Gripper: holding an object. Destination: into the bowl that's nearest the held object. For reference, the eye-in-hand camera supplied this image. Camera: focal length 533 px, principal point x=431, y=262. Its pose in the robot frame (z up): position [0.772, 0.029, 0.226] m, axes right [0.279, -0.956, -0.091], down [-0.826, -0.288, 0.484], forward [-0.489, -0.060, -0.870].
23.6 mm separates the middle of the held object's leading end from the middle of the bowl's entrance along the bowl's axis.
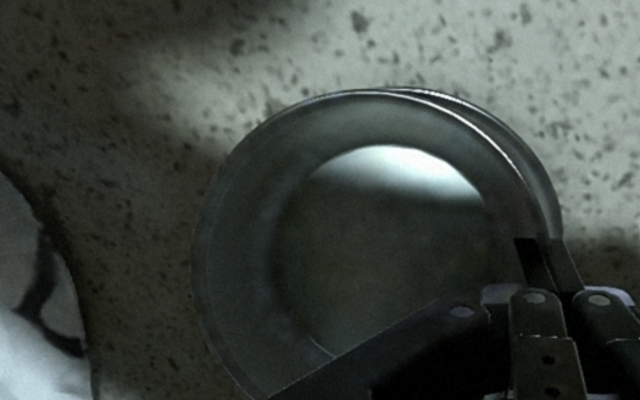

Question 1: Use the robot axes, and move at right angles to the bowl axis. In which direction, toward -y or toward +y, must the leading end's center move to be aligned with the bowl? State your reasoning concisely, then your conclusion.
Move to the right ≈ 4.5 mm, along [-0.02, -1.00, 0.00]
Move away from the viewer ≈ 6.4 mm, along [-1.00, 0.02, 0.00]
y: 4.5 × -1.0 + 6.4 × 0.02 = -4.4 mm
Answer: -y
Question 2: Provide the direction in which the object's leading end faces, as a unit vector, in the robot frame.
[-0.35, -0.08, -0.93]
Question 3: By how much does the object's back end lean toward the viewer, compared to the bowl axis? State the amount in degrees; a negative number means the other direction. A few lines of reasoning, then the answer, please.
If it were straight, the object would be seen about 31° from end-on
It's seen about 11° from end-on
Its back end leans 31 - 11 = 20° toward the viewer, so its leading end points away from the viewer
Answer: 20
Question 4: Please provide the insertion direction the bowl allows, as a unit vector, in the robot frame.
[0.00, 0.00, -1.00]
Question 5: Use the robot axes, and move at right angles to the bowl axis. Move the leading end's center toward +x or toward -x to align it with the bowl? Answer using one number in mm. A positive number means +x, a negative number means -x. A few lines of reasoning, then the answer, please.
Move to the right ≈ 4.5 mm, along [-0.02, -1.00, 0.00]
Move away from the viewer ≈ 6.4 mm, along [-1.00, 0.02, 0.00]
x: 4.5 × -0.02 + 6.4 × -1.0 = -6.5 mm
Answer: -6.5
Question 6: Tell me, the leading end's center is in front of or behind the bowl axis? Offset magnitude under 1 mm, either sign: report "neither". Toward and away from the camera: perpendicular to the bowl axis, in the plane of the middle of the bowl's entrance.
In front
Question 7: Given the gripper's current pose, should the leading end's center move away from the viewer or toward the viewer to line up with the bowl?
Away
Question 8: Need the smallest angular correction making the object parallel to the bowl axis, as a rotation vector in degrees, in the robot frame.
[5, -21, 0]
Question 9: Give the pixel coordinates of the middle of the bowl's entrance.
x=403, y=249
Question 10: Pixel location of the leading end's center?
x=388, y=260
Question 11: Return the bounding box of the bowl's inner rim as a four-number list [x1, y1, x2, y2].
[256, 97, 555, 365]
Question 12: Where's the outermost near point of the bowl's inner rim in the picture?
x=449, y=104
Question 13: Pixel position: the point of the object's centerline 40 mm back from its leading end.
x=368, y=278
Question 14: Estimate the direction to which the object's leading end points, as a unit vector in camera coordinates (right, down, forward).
[0.07, -0.14, 0.99]
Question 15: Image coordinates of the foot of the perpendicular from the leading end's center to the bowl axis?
x=394, y=277
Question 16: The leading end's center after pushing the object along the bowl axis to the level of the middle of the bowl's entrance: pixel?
x=397, y=233
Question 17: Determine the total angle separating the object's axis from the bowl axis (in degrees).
21°
